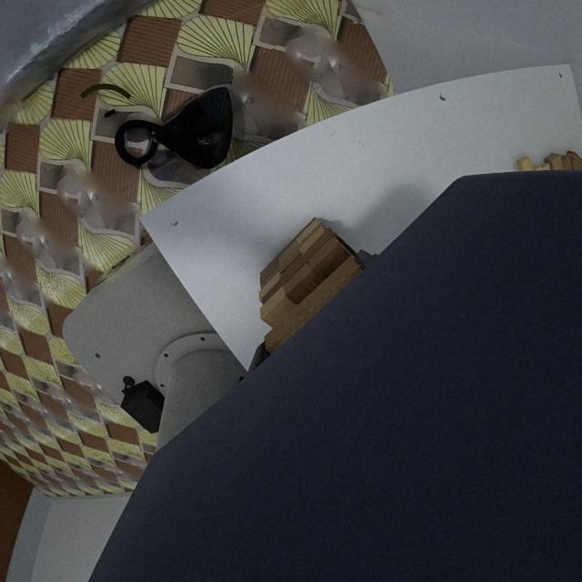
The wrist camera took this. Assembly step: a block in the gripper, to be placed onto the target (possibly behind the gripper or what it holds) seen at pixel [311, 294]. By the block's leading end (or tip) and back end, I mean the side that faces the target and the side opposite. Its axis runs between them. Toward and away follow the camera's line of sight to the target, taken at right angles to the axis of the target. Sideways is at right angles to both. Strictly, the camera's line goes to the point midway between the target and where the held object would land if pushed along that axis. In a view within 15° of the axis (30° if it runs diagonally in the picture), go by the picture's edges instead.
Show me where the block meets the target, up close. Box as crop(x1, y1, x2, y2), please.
crop(230, 220, 390, 380)
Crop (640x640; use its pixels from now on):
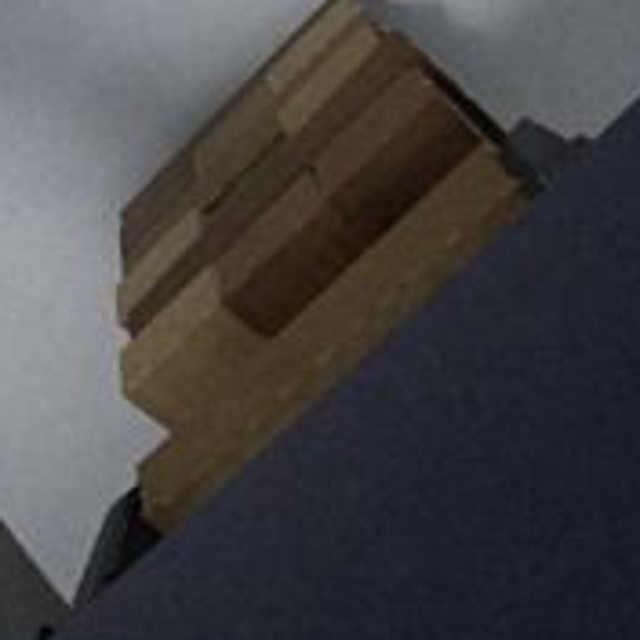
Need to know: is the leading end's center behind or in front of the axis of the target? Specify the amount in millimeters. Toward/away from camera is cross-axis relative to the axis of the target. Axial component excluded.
1.6 mm behind
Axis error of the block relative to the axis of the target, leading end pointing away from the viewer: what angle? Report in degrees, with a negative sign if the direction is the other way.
-1
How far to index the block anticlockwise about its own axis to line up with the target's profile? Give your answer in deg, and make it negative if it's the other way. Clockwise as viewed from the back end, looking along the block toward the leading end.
1
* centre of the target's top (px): [326, 296]
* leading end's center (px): [354, 356]
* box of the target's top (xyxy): [218, 197, 430, 387]
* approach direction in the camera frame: [-0.13, -0.45, 0.88]
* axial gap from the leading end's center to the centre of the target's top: 15.3 mm
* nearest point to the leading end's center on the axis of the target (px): [347, 348]
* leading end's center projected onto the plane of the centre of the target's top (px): [332, 303]
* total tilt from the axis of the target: 1°
